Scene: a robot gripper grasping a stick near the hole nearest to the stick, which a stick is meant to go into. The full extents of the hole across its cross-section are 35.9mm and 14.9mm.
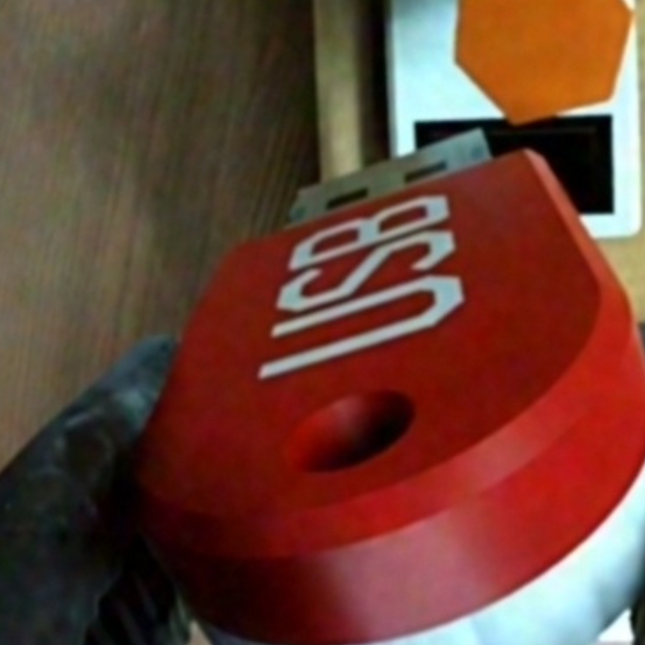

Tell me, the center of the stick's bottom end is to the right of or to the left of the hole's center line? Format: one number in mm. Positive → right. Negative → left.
-19
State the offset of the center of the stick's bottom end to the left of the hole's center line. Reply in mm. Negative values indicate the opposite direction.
19
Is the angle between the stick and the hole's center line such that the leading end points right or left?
left
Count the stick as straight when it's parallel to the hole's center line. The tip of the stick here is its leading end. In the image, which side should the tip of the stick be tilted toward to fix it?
Right
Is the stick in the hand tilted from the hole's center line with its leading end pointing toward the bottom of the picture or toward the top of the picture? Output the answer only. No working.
up
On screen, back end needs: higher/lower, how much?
Higher, 7°
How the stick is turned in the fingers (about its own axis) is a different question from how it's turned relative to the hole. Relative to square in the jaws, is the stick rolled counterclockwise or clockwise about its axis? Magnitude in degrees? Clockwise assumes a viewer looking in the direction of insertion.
counterclockwise, 18°
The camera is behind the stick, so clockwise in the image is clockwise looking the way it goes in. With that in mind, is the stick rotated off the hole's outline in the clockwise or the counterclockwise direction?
It's rotated off in the counterclockwise direction.
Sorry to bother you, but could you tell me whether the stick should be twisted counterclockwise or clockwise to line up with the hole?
Clockwise
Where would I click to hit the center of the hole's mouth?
[514, 167]
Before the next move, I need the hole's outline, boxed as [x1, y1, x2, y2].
[422, 122, 606, 211]
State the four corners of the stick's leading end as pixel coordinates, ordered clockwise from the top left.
[299, 189], [478, 127], [500, 191], [324, 251]
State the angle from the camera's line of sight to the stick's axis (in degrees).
16°
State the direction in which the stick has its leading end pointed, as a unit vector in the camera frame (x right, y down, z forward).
[-0.03, -0.21, 0.98]
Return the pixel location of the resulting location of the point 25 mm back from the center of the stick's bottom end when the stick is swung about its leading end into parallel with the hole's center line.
[375, 216]
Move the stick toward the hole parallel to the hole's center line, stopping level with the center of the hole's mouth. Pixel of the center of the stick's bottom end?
[424, 165]
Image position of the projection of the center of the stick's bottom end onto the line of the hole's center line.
[510, 194]
